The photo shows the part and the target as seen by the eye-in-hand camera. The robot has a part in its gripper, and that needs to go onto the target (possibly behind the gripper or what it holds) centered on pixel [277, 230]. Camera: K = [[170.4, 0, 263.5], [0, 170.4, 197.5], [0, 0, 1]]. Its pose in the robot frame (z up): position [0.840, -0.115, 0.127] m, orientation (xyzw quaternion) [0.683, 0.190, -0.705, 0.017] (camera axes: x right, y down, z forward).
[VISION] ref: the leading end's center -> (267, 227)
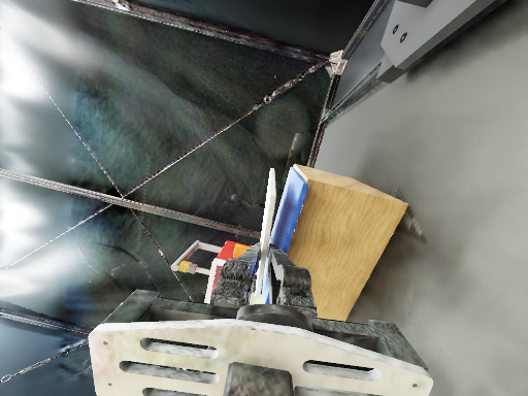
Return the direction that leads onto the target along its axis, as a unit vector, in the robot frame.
[0.00, 0.00, -1.00]

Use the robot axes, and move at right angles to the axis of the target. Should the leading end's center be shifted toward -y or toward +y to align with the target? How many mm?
6.1 mm -y

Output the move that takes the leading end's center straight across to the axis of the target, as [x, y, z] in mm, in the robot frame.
[-9.8, -6.1, 0.0]
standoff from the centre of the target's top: 14.7 mm
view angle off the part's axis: 87°

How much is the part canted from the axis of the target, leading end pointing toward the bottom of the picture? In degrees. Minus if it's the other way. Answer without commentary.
-7
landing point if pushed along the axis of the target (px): (278, 230)
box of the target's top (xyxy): [259, 166, 303, 320]

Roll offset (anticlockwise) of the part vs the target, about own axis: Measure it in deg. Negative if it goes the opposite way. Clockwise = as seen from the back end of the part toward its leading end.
-7

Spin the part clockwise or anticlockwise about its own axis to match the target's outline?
anticlockwise
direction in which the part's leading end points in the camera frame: [0.99, 0.13, 0.01]
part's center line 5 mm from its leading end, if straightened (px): (264, 226)
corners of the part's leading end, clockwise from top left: (274, 168), (276, 195), (260, 297), (263, 244)
